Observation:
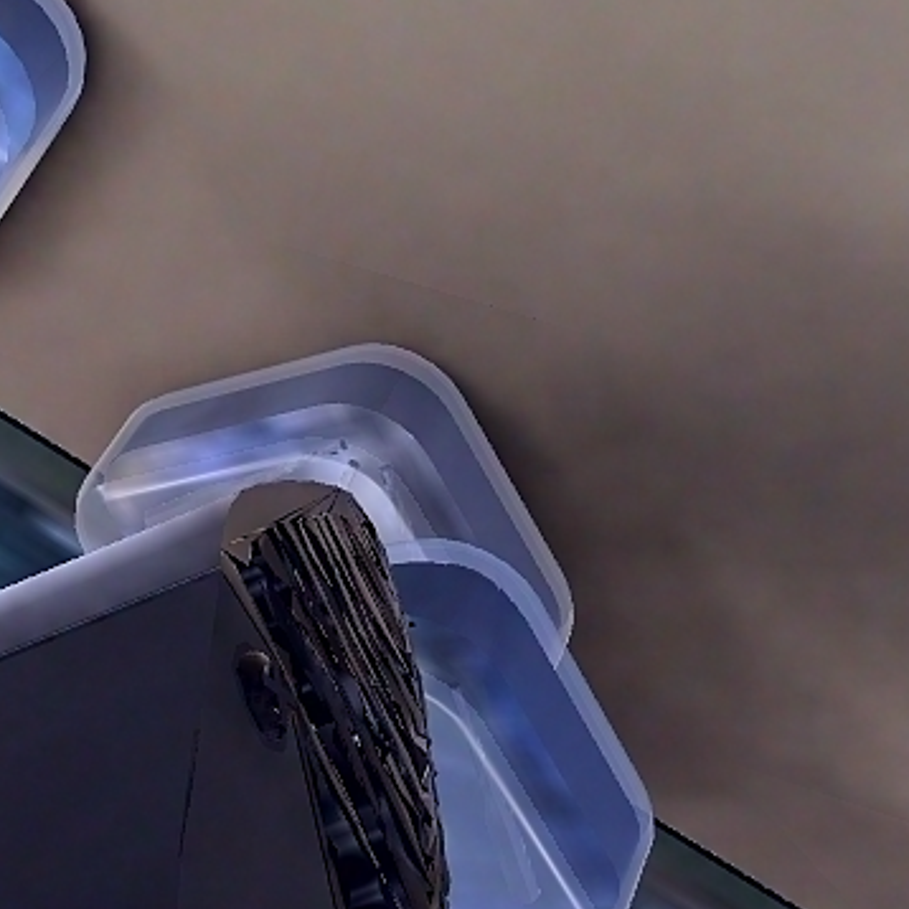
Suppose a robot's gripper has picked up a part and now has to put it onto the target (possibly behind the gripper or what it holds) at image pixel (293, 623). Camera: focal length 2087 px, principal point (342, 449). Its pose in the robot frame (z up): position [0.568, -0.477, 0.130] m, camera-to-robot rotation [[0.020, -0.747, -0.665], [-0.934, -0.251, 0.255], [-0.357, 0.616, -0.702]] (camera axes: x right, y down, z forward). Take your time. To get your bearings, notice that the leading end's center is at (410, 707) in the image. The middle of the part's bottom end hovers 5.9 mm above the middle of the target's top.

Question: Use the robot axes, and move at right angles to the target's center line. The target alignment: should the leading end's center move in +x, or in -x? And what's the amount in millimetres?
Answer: 0.9 mm -x

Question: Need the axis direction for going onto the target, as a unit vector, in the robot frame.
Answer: [0.00, 0.00, -1.00]

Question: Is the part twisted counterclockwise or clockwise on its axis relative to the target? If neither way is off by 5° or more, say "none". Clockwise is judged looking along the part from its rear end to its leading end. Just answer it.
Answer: none

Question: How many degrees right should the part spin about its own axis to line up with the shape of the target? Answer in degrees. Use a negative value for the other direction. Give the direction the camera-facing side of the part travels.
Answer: -1

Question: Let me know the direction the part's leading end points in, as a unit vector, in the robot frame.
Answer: [0.01, -0.01, -1.00]

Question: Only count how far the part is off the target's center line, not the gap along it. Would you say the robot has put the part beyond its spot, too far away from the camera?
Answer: No

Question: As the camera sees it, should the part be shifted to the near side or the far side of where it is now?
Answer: the far side

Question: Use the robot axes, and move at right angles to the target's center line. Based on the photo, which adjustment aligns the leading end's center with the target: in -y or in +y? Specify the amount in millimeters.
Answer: 12.7 mm +y

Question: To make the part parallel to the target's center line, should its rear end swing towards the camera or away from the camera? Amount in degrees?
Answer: 1° towards

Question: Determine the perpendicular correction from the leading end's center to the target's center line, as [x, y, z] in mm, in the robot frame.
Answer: [-0.9, 12.7, 0.0]

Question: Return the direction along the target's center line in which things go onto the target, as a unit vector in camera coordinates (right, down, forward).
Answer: [0.36, -0.62, 0.70]

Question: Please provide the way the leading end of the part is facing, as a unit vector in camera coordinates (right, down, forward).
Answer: [0.37, -0.62, 0.69]

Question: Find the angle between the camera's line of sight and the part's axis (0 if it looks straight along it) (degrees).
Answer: 51

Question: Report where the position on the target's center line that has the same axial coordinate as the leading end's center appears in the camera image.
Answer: (267, 671)

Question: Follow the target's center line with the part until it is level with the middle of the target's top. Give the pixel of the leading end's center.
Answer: (434, 657)
